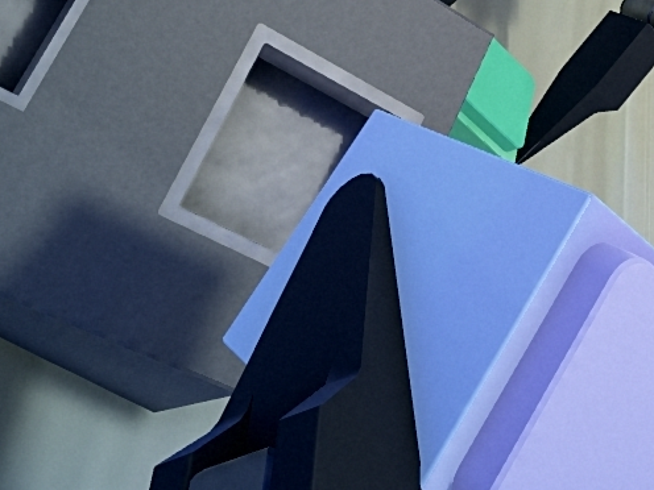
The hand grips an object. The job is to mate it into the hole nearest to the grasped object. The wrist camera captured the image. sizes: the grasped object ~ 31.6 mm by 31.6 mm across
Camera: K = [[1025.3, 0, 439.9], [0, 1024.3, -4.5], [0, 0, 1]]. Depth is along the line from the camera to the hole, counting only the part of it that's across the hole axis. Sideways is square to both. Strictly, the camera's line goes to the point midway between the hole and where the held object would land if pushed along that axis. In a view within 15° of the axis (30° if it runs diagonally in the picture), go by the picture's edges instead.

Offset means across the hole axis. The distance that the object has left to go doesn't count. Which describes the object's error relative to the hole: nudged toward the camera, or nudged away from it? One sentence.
It's nudged toward the camera.

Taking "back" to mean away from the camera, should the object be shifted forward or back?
back

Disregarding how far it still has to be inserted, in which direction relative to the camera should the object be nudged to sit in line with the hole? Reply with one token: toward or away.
away

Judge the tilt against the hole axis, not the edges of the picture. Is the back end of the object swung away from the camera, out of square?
Yes

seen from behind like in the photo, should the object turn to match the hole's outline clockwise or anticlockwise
anticlockwise

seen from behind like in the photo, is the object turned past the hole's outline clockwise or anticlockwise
clockwise

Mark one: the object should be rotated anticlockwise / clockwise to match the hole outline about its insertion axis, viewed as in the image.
anticlockwise

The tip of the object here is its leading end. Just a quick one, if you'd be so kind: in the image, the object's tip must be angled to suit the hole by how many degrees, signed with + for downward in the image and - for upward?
+7°

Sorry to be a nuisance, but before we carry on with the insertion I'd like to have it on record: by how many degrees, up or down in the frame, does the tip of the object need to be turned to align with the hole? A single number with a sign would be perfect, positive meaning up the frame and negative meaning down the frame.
-7°

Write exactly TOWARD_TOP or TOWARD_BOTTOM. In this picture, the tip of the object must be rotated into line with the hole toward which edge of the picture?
TOWARD_BOTTOM

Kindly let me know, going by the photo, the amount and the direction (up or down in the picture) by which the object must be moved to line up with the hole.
Up, 12.6 mm
